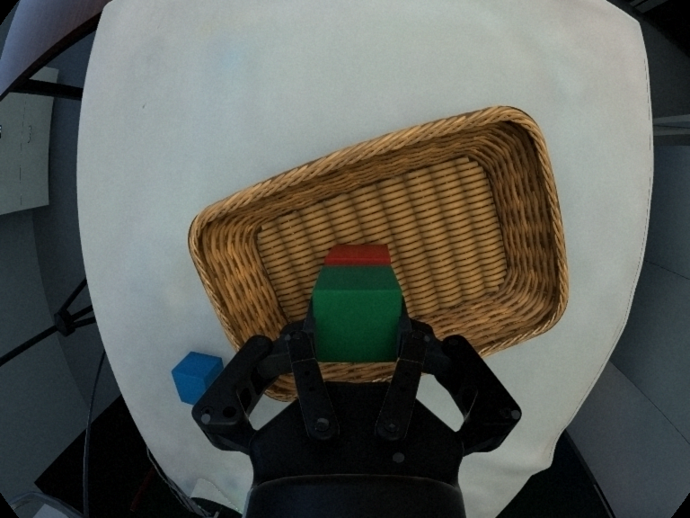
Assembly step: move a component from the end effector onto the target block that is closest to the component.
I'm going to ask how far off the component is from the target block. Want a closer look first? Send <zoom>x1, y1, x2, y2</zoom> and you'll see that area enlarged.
<zoom>280, 220, 410, 350</zoom>
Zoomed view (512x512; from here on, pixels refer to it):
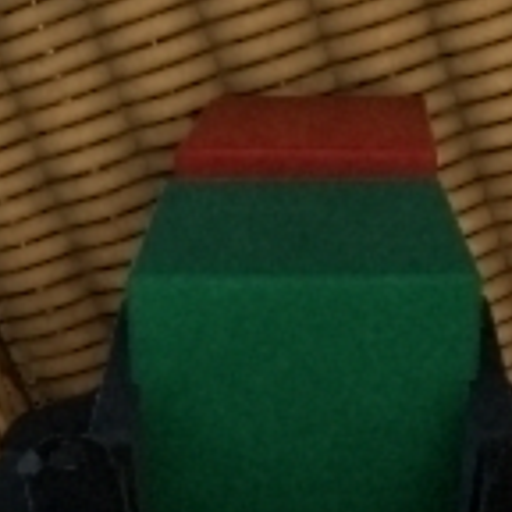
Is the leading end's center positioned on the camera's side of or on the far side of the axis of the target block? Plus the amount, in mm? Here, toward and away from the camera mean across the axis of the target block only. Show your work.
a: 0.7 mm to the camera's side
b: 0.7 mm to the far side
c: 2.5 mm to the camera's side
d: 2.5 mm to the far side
Leading end at (303,302), target block at (307,274)
Gap along the axis ≈ 8.4 mm
Pushed straight on, it lands at (305,285)
Its miss has a component of 12.0 px away from the camera
Scale that way ≈ 4.83 px/mm
Offset = 12.0 / 4.83 = 2.5 mm
=> d
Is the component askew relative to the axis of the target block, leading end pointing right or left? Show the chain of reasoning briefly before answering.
Leading end at (303,302)
30 mm back along its center line: (303,372)
If it were straight, that would be at (292,372)
The difference has a component of 11.4 px right
At about 6.2 px/mm, that's 11.4 / 6.2 = 1.8 mm
Its rear end leans asin(1.8 / 30) = 3° that way, so its leading end points left
=> Left
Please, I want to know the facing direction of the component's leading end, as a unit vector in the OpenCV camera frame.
[0.04, -0.26, 0.97]
